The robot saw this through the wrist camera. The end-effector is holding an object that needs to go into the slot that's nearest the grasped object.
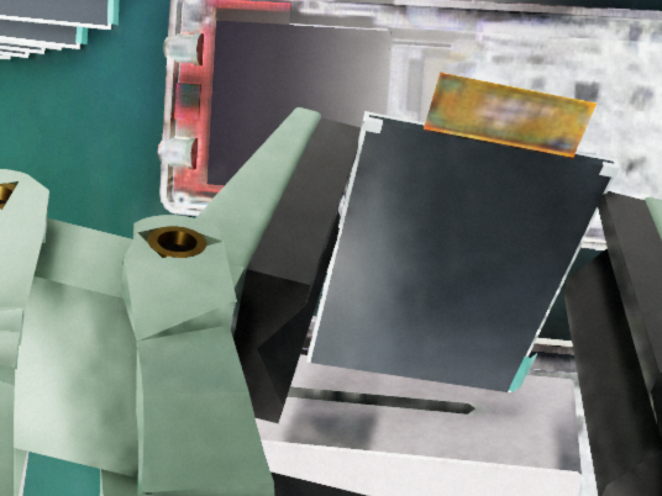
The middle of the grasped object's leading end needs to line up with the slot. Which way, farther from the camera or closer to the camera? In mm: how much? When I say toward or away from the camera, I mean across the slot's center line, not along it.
4.5 mm farther
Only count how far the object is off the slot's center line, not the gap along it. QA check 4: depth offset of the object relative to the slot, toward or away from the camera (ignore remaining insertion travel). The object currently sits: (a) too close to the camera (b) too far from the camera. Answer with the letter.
a
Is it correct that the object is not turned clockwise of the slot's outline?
Yes
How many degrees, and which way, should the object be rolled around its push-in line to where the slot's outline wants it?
7° clockwise.
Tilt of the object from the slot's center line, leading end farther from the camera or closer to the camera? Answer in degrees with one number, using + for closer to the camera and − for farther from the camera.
-9
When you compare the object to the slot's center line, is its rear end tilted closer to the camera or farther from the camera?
Closer
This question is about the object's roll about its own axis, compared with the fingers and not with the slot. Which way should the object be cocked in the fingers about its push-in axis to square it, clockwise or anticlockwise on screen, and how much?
clockwise, 7°
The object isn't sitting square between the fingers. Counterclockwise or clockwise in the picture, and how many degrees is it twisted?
Counterclockwise, 7°
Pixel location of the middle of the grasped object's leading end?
(414, 376)
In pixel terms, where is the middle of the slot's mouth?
(370, 399)
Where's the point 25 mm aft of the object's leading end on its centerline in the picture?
(443, 292)
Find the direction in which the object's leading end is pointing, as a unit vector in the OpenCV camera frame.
[-0.21, 0.78, 0.60]
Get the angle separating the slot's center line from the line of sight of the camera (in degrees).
46
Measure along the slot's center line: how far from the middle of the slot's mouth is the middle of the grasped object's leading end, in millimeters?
10.6 mm
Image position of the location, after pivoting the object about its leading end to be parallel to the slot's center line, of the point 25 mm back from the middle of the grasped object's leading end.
(417, 277)
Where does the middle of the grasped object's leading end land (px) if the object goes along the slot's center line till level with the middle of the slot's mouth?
(413, 414)
